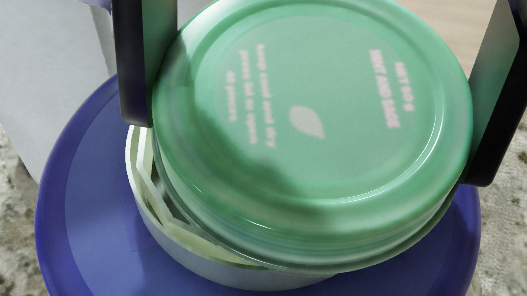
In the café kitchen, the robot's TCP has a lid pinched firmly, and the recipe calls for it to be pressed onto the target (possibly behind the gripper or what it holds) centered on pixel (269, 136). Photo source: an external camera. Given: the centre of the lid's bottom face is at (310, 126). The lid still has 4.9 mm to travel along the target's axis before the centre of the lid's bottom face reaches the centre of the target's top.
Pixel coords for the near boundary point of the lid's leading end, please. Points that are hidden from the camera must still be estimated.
(300, 275)
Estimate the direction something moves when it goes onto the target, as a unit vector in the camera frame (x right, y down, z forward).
[-0.07, 0.58, 0.81]
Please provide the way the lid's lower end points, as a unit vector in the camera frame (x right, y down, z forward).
[-0.08, 0.53, 0.85]
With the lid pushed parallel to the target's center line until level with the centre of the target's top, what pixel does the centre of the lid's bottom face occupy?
(308, 138)
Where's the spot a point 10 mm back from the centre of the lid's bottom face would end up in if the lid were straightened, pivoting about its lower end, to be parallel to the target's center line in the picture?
(313, 98)
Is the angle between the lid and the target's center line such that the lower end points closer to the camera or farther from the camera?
Farther
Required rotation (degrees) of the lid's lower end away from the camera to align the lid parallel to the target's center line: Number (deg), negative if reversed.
-4
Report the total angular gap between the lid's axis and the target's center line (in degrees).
4°
